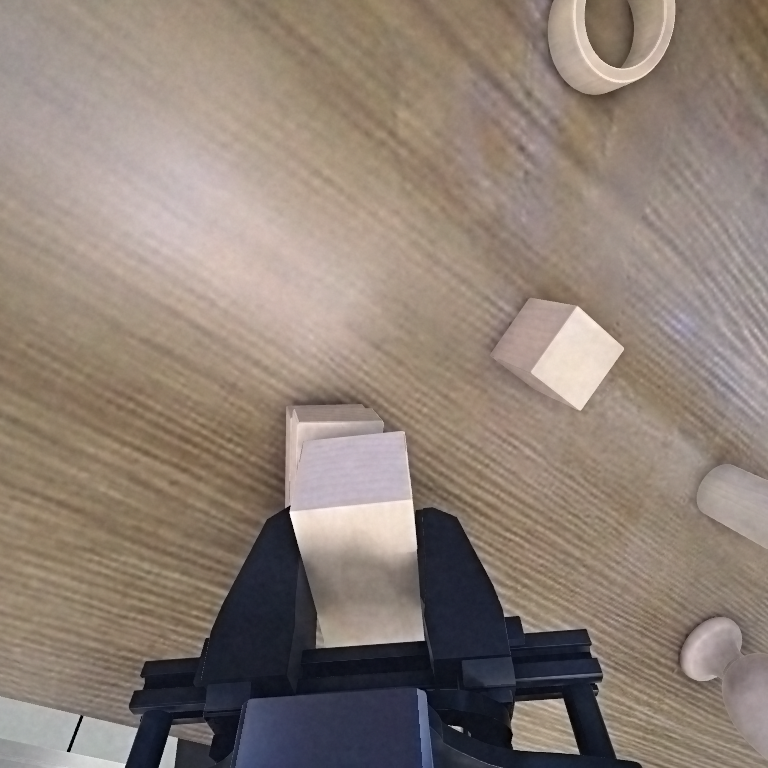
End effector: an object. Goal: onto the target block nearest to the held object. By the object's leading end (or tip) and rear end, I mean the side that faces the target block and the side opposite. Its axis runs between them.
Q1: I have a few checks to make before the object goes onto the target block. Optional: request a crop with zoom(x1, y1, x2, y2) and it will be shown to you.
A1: zoom(150, 280, 560, 690)
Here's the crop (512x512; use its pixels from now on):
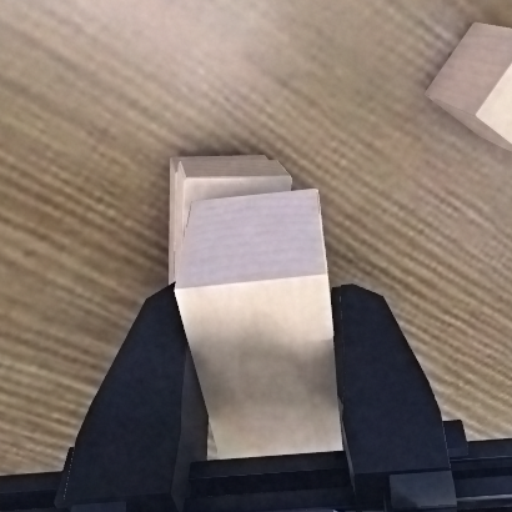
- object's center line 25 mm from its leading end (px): [270, 374]
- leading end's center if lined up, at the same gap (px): [242, 306]

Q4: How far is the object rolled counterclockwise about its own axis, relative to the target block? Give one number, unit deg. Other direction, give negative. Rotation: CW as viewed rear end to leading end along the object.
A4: 12.9
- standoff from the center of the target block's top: 1.20 cm
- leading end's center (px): [270, 291]

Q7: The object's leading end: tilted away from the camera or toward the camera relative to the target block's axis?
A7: toward

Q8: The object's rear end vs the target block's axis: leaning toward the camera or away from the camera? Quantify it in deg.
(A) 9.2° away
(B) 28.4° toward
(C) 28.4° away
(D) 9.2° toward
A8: A
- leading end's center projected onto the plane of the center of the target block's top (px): [259, 269]
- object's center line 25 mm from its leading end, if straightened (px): [298, 349]

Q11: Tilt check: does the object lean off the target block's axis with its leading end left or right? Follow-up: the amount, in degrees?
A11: right, 17.8°

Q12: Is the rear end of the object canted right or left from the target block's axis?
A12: left
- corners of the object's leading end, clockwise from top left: [190, 200], [317, 187], [335, 367], [230, 377]
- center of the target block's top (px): [233, 283]

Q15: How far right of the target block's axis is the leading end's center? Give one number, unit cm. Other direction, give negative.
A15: 0.78

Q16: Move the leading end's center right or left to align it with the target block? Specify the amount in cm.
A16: left, 0.78 cm
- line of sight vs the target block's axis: 31.0°
